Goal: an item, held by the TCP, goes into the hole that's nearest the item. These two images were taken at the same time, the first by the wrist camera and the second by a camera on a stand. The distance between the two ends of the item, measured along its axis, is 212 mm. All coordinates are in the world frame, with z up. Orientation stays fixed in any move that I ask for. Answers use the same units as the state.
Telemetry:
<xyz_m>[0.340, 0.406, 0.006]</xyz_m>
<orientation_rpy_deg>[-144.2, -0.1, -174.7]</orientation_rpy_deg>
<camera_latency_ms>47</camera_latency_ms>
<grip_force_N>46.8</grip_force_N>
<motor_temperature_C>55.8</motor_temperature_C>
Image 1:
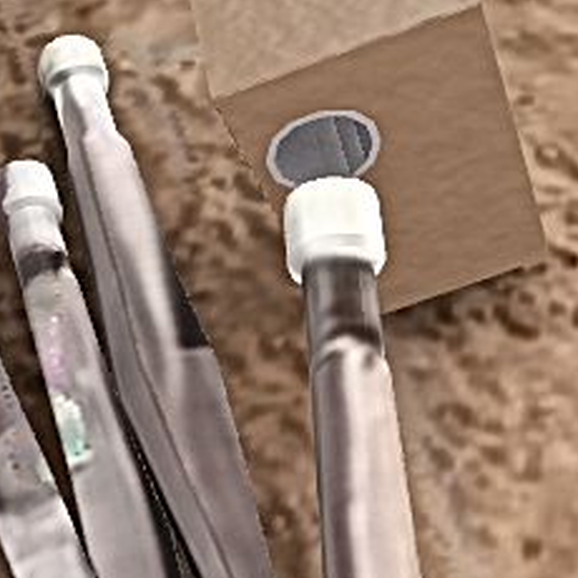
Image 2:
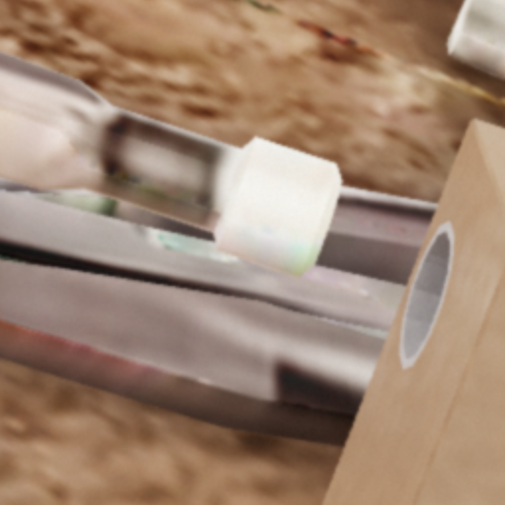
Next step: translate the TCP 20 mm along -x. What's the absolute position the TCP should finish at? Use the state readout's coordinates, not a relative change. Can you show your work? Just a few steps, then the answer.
Now at [0.340, 0.406, 0.006]
Move by [-0.020, 0.000, 0.000]
x: 0.340 - 0.020 = 0.320
y: 0.406 + 0.000 = 0.406
z: 0.006 + 0.000 = 0.006
Final answer: [0.320, 0.406, 0.006]
